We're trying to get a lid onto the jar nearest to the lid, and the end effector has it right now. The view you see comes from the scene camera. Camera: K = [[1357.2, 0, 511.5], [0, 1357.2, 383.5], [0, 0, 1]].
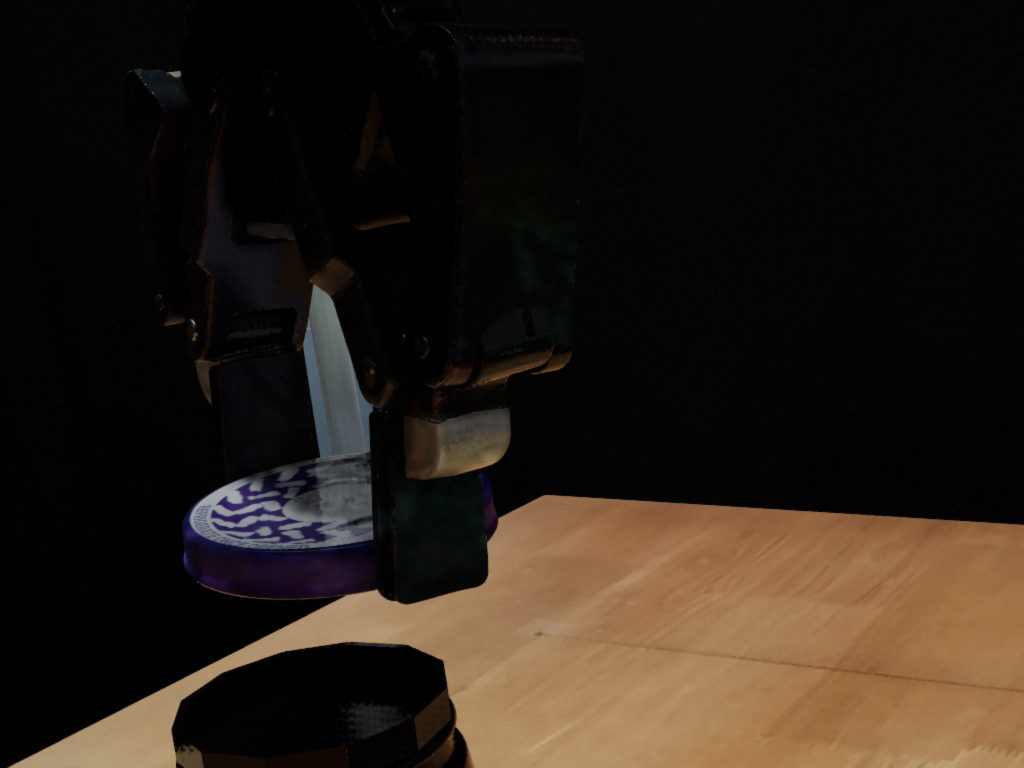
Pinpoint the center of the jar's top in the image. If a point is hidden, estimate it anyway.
(311, 693)
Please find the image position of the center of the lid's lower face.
(343, 538)
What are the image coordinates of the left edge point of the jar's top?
(171, 719)
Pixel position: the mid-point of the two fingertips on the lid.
(342, 576)
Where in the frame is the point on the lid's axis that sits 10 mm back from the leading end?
(337, 494)
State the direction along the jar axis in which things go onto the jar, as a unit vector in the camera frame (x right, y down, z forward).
[0.12, 0.98, 0.18]
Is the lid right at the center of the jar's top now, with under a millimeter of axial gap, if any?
No
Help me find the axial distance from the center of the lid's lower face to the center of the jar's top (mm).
33.8 mm
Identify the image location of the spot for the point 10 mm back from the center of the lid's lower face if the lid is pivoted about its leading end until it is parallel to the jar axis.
(336, 493)
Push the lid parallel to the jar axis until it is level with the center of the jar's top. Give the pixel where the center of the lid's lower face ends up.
(364, 685)
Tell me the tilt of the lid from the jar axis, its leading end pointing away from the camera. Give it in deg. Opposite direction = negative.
4
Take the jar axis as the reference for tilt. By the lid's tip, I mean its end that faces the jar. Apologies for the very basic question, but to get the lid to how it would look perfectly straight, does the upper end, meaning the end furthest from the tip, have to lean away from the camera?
Yes
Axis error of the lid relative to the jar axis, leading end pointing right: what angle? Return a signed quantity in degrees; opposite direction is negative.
-1
